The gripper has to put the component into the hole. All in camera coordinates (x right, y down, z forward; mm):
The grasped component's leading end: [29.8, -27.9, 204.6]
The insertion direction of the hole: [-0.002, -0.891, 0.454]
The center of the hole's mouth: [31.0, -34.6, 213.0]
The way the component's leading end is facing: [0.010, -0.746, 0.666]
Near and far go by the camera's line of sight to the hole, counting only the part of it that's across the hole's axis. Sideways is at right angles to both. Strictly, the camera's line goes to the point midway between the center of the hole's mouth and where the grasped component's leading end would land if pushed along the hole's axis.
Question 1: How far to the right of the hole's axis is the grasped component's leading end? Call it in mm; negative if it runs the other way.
-0.4

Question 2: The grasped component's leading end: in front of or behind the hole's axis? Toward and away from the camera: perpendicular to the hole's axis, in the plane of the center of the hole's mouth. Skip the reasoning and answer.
in front

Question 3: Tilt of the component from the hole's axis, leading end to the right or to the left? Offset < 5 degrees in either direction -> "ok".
ok

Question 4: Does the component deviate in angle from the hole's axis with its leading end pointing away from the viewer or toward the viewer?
away
